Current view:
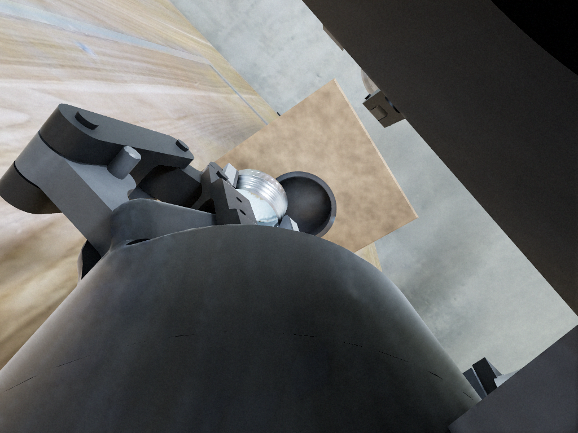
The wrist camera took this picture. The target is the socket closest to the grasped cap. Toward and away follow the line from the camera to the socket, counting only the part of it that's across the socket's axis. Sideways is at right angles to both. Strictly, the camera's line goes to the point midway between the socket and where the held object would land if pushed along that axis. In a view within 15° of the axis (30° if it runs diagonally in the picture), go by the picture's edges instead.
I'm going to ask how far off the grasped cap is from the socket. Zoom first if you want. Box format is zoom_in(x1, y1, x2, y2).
zoom_in(150, 90, 380, 320)
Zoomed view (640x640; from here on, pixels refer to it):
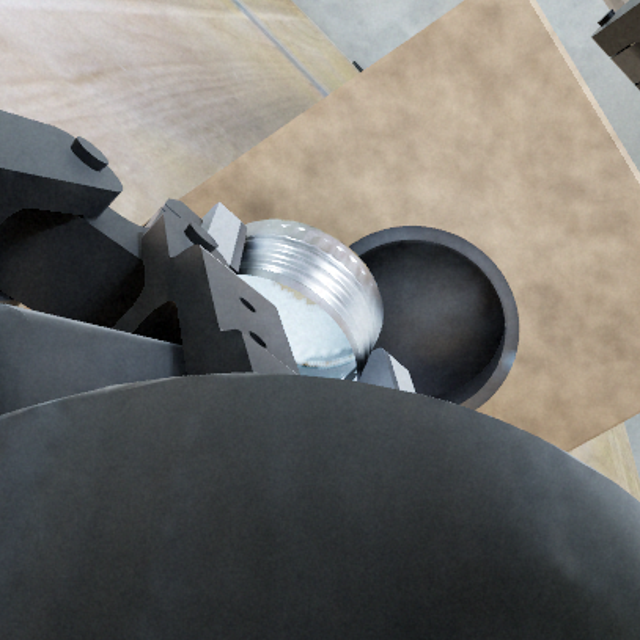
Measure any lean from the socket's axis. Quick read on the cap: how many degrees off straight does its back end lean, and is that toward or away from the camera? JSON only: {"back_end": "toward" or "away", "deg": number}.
{"back_end": "away", "deg": 24}
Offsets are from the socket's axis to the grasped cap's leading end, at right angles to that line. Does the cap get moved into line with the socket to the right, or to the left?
right
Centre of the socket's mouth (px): (413, 329)
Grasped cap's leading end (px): (296, 295)
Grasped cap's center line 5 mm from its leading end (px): (287, 310)
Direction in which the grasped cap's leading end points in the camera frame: [0.26, -0.63, 0.73]
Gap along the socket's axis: 7 mm
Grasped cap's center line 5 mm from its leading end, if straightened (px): (291, 302)
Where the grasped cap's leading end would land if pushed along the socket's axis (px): (303, 285)
